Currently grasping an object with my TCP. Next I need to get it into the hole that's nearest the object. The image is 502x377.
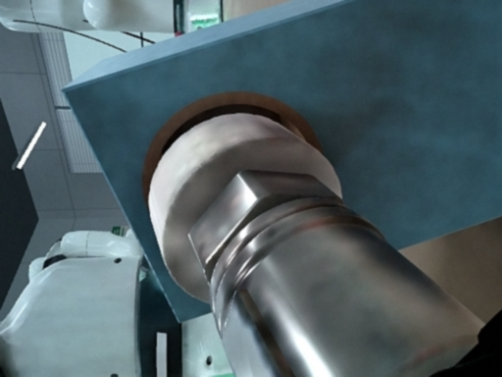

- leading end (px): (232, 194)
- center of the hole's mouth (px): (236, 184)
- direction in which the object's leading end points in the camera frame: [-0.37, -0.43, 0.83]
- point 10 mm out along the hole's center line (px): (241, 200)
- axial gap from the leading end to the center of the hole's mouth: 6.9 mm
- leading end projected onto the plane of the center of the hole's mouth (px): (230, 183)
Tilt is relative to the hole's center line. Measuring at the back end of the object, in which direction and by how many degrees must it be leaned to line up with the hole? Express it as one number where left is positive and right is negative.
+11°
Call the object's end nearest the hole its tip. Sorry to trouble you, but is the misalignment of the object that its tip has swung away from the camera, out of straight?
No
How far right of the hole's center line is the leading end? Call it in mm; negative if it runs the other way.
-1.7
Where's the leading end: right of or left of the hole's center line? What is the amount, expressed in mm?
left, 1.7 mm
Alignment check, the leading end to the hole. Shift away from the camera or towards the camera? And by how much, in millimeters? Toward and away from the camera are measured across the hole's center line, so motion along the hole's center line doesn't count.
away, 0.9 mm
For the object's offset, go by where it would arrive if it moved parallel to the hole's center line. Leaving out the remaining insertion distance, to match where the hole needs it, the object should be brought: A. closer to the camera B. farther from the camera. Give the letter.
B
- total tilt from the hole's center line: 12°
